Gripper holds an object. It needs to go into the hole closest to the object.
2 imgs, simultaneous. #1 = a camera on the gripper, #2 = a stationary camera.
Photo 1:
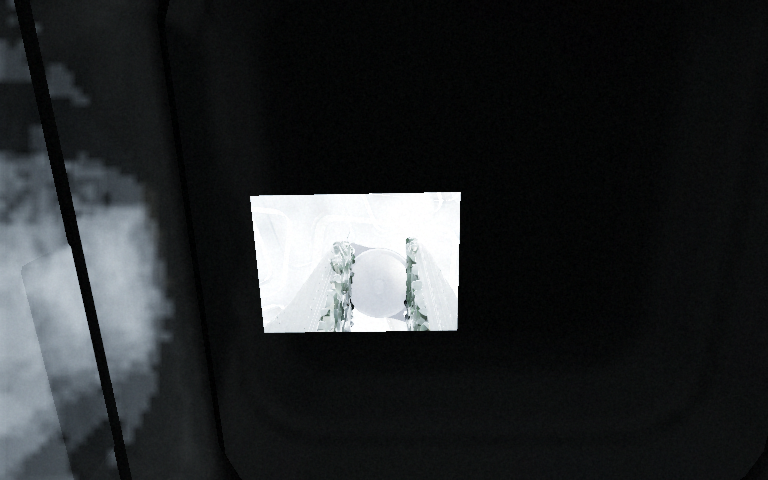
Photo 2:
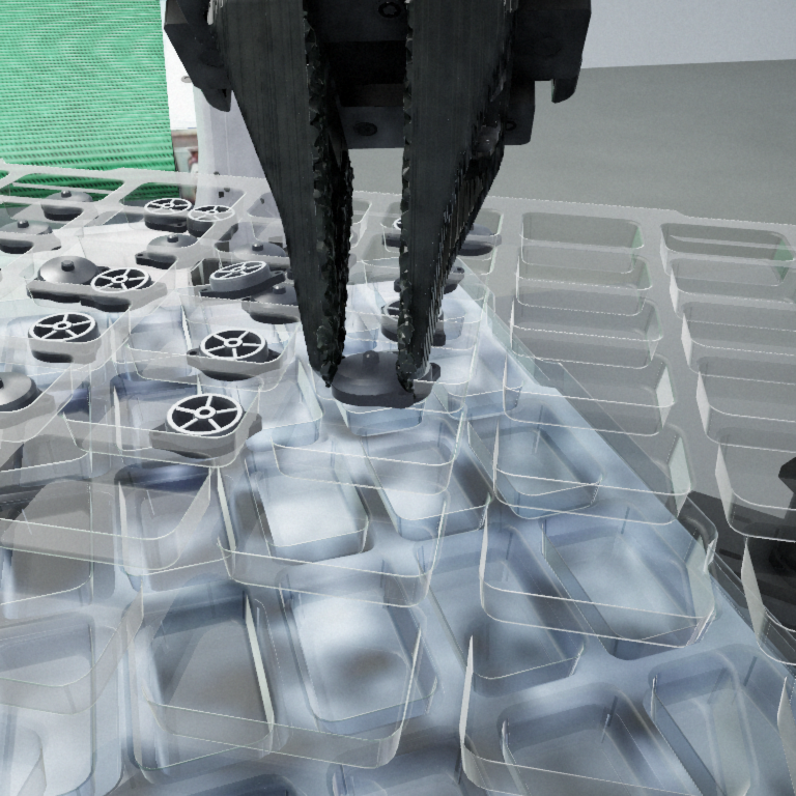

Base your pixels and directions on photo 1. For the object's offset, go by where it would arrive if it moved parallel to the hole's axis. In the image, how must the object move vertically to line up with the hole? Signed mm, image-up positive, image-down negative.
+4.4 mm

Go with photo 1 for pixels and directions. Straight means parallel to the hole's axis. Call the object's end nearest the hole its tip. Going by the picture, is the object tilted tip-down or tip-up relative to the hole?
tip-up

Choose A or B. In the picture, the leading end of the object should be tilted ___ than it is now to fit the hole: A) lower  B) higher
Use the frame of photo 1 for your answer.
A

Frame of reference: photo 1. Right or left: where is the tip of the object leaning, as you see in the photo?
left

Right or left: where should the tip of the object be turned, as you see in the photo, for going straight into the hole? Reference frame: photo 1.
right

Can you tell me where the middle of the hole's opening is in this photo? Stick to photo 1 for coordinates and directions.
[382, 264]

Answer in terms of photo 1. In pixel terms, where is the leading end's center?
[379, 281]

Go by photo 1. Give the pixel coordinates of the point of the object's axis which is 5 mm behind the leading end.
[379, 284]

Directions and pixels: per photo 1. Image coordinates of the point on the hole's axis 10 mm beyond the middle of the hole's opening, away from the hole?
[379, 265]

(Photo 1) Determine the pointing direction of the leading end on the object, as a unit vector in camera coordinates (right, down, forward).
[0.00, -0.09, 1.00]

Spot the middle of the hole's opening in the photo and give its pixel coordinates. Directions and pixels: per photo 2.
[369, 420]

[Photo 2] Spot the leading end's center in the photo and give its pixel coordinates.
[372, 388]

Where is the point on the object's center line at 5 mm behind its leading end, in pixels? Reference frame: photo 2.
[371, 368]

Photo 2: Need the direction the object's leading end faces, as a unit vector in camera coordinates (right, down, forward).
[0.05, 0.91, 0.42]

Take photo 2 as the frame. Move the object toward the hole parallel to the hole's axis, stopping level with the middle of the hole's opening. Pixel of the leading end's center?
[372, 409]

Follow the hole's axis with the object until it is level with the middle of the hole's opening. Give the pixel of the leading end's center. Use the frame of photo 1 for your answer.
[381, 280]

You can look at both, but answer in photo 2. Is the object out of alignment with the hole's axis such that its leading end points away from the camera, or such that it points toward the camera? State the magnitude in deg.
toward, 8.3°

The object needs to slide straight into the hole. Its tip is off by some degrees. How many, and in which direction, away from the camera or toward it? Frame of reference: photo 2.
8.3 degrees, toward the camera.
